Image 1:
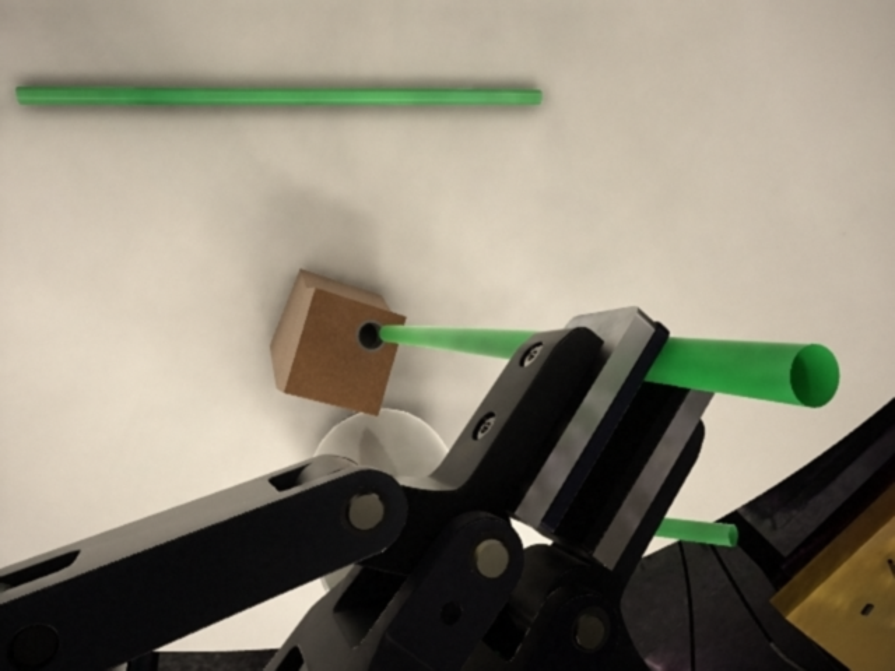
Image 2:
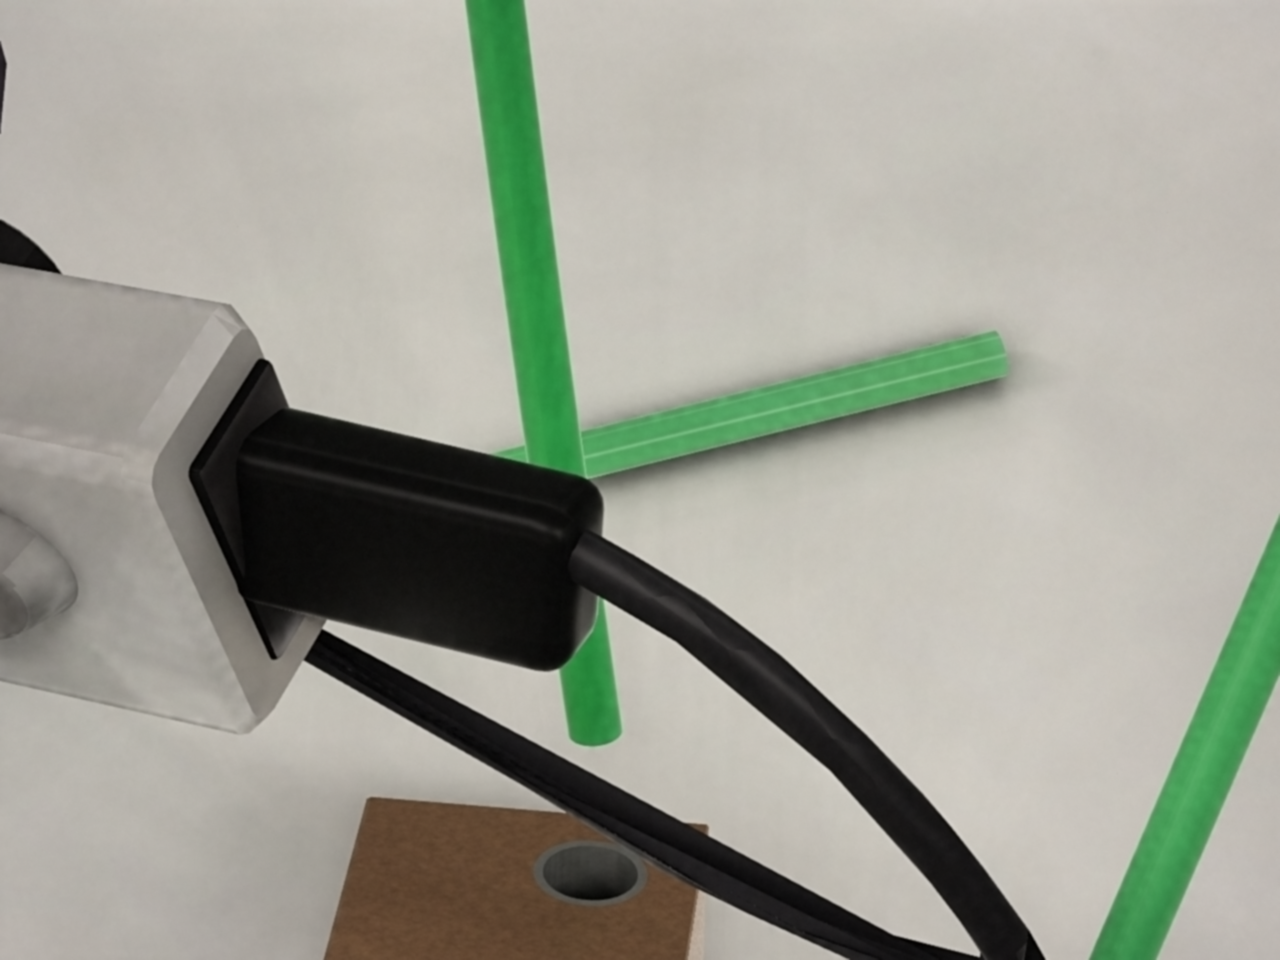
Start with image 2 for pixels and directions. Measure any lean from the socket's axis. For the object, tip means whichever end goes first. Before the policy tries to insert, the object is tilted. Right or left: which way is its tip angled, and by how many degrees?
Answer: Right, 7 degrees

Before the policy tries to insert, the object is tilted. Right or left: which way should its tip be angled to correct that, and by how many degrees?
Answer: Left, 7 degrees

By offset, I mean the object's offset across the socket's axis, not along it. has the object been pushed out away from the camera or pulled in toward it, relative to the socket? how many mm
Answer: pushed out away from the camera, 2 mm

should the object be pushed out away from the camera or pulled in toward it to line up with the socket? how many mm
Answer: pulled in toward the camera, 2 mm

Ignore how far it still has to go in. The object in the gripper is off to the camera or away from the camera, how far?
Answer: Away from the camera, 2 mm.
